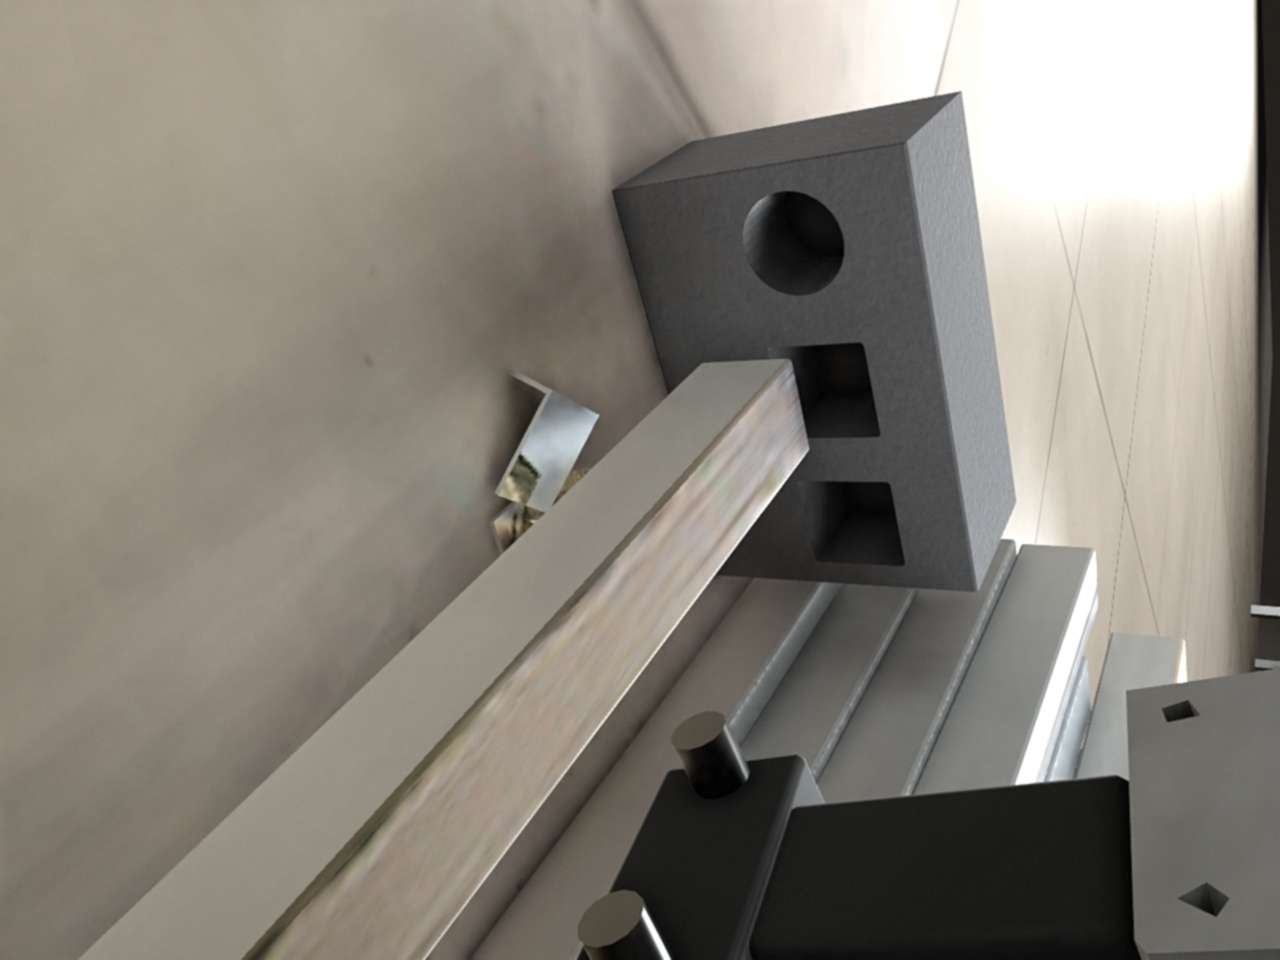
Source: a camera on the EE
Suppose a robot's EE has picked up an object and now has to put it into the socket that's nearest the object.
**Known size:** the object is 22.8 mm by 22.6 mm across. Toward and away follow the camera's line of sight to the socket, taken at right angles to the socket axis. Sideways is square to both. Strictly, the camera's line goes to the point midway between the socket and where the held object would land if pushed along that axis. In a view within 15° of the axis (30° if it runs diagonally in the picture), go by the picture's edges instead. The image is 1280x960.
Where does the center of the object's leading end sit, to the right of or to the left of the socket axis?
Left
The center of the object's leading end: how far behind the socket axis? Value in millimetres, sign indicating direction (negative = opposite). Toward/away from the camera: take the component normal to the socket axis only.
-3.8
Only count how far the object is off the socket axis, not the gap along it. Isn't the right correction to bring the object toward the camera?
No
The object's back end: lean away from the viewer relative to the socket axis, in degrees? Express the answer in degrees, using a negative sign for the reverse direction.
-1
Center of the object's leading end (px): (754, 407)
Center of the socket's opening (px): (823, 392)
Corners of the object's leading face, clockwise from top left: (699, 363), (791, 358), (809, 451), (720, 451)
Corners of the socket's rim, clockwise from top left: (766, 348), (863, 342), (881, 437), (787, 438)
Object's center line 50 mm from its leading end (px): (654, 519)
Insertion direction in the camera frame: [0.47, -0.50, 0.73]
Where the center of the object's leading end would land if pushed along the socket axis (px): (799, 355)
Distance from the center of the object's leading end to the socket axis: 11.0 mm
